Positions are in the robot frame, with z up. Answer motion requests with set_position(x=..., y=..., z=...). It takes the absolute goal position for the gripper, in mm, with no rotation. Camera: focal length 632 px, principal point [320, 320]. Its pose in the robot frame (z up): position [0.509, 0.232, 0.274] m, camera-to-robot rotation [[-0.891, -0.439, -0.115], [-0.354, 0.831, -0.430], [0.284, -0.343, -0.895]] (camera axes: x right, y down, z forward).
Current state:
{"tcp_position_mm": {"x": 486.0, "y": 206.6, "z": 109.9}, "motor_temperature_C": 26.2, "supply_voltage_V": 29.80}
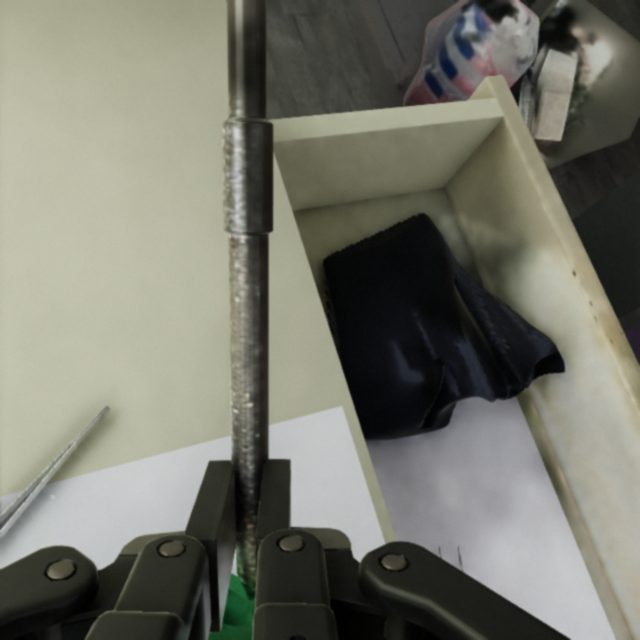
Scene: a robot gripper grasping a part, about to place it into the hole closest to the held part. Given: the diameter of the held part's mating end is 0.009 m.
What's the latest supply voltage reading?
29.80 V
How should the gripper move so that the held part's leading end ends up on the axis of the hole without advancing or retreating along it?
set_position(x=492.2, y=209.3, z=114.1)
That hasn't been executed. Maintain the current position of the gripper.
set_position(x=486.0, y=206.6, z=109.9)
